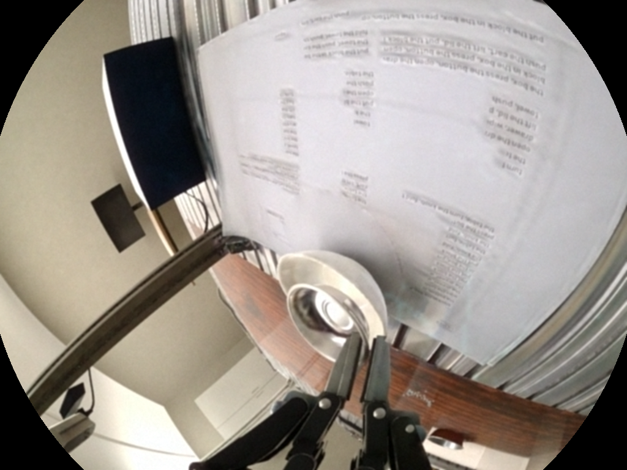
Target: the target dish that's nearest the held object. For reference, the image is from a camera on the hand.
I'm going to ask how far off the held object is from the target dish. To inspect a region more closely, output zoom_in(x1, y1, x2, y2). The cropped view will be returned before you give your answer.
zoom_in(220, 180, 510, 470)
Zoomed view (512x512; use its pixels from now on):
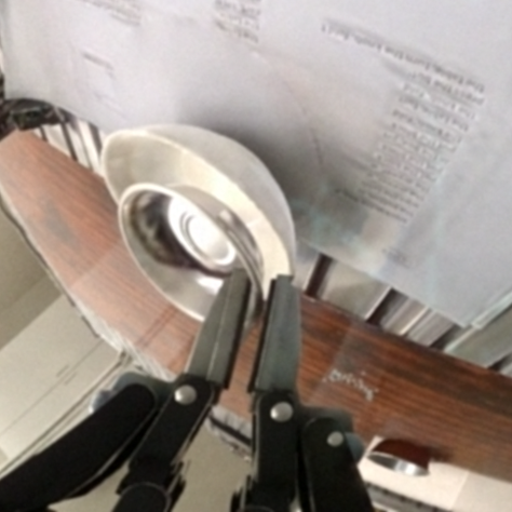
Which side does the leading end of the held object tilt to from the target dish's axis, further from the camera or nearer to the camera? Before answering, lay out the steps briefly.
If it were straight, the held object would be seen about 65° from end-on
It's seen about 57° from end-on
Its tail end leans 65 - 57 = 8° nearer to the camera, so its leading end points further from the camera
So: further
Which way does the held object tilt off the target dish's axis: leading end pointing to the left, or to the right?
right
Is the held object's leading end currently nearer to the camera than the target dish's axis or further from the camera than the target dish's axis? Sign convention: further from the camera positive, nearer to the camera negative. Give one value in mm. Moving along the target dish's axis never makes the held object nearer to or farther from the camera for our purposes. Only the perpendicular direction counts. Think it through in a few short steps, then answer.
Leading end at (209, 238), target dish at (186, 225)
Gap along the axis ≈ 7.7 mm
Pushed straight in, it lands at (221, 224)
Its miss has a component of 23.6 px nearer to the camera
Scale that way ≈ 1.1 px/mm
Offset = 23.6 / 1.1 = 21.5 mm
So: -21.5
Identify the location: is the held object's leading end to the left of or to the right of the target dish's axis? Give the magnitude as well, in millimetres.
10.3 mm right
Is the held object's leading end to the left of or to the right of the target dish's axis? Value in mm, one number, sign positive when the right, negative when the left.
10.3
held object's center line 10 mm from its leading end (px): (192, 254)
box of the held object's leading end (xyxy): [162, 184, 264, 286]
